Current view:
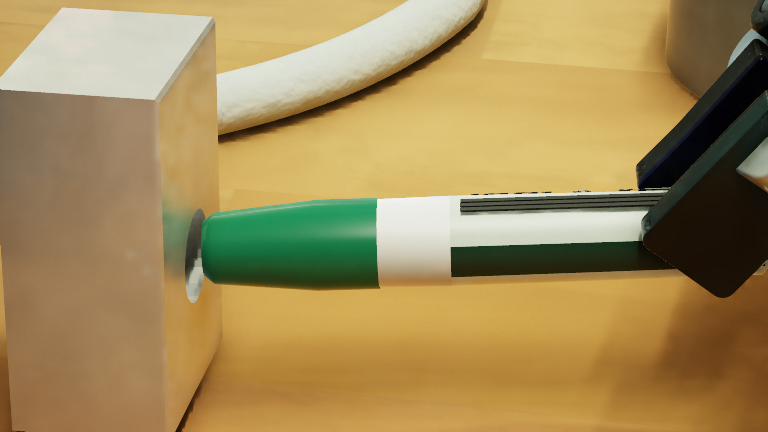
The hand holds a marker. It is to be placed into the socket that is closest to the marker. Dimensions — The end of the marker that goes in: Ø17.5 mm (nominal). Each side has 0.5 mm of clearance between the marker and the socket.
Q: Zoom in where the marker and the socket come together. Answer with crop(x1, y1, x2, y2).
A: crop(130, 30, 530, 430)
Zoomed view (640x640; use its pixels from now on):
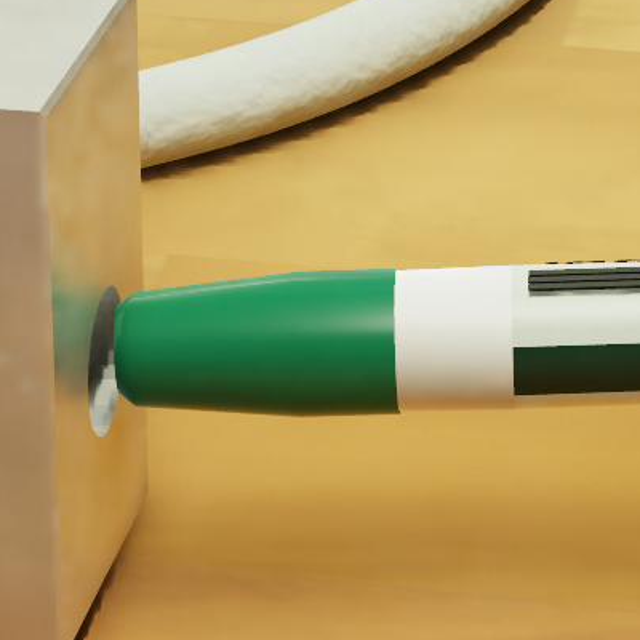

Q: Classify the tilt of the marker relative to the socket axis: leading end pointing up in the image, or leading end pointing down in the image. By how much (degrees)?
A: down, 5.6 degrees

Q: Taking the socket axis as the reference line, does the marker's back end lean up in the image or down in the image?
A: up

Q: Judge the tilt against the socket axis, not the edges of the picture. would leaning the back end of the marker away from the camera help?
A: no

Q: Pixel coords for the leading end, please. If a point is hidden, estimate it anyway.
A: [119, 349]

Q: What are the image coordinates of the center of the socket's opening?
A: [106, 361]

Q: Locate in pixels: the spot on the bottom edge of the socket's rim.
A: [100, 437]

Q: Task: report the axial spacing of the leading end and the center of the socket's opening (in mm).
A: 1.7 mm

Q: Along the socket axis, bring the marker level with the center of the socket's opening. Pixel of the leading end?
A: [105, 348]

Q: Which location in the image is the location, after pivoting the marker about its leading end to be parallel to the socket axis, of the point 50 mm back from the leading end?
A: [526, 381]
